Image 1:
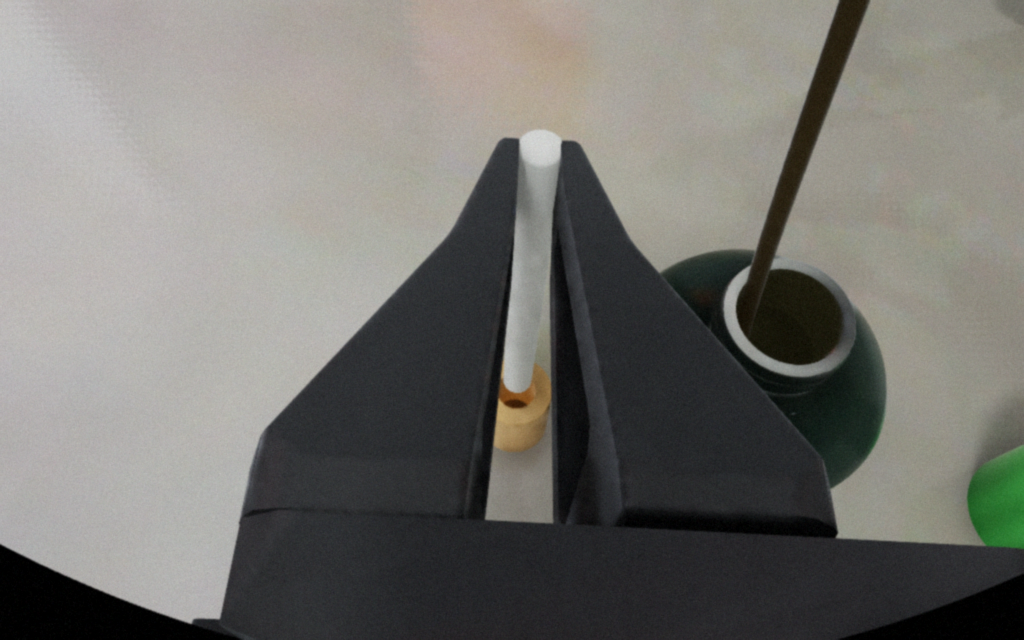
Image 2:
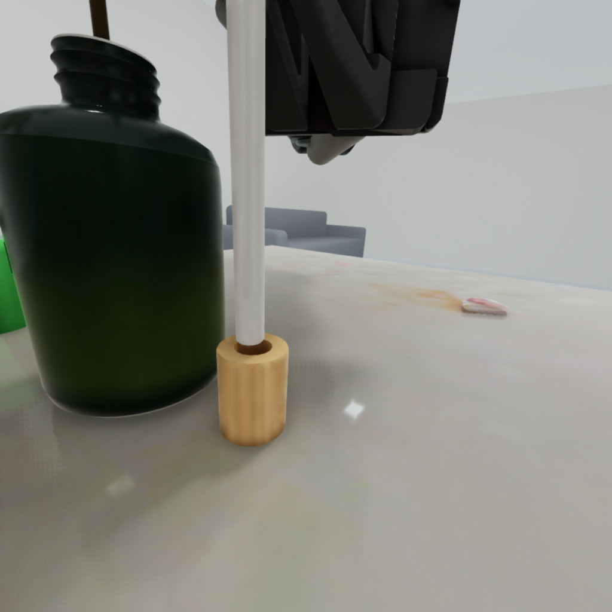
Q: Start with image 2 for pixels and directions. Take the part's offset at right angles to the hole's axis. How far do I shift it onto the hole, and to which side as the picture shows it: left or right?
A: 0.9 mm to the right
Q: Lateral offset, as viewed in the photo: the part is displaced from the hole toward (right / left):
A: Left
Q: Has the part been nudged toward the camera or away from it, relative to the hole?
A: Toward it
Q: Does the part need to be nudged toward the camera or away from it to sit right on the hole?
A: Away from it
